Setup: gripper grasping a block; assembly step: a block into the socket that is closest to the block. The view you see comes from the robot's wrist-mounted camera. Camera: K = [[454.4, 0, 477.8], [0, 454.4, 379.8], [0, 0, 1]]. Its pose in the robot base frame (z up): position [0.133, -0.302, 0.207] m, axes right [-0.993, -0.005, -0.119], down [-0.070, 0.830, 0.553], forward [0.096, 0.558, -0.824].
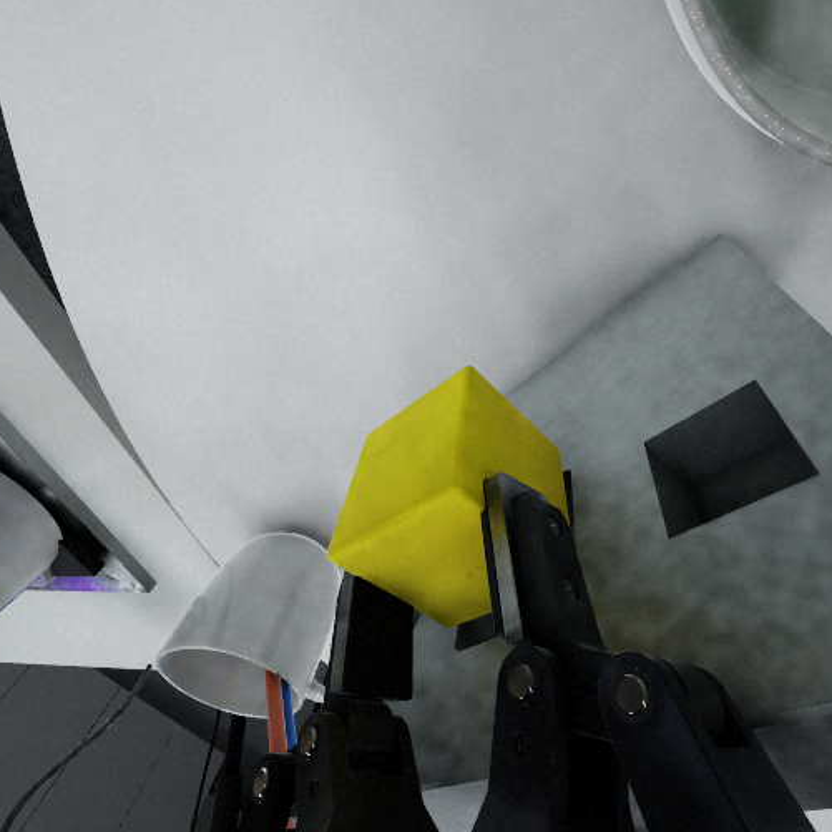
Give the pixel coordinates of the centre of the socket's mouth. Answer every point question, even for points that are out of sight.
[515, 555]
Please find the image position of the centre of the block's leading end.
[508, 535]
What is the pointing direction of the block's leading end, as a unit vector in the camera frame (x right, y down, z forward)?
[0.66, 0.62, 0.43]
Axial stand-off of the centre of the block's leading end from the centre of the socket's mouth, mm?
6.8 mm
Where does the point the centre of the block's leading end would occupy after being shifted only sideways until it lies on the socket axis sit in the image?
[501, 545]
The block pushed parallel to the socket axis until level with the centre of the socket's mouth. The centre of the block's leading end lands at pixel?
[521, 545]
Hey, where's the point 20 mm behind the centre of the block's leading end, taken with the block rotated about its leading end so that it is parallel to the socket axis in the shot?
[464, 503]
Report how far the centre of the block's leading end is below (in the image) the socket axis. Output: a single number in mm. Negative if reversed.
-3.9
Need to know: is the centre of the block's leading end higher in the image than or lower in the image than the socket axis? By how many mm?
3.9 mm higher
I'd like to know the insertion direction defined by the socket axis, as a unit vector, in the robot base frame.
[-0.73, 0.69, 0.00]
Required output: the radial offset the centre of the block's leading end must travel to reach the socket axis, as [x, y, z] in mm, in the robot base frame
[1.9, 2.1, 2.7]
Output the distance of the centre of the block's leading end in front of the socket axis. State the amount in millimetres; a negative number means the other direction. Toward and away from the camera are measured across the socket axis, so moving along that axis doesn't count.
0.0
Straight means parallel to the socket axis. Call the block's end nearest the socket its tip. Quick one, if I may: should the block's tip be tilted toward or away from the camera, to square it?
Toward
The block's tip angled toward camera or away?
away
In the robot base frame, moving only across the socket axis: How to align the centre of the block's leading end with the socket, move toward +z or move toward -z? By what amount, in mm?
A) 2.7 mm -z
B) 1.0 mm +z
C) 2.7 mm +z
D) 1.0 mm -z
C
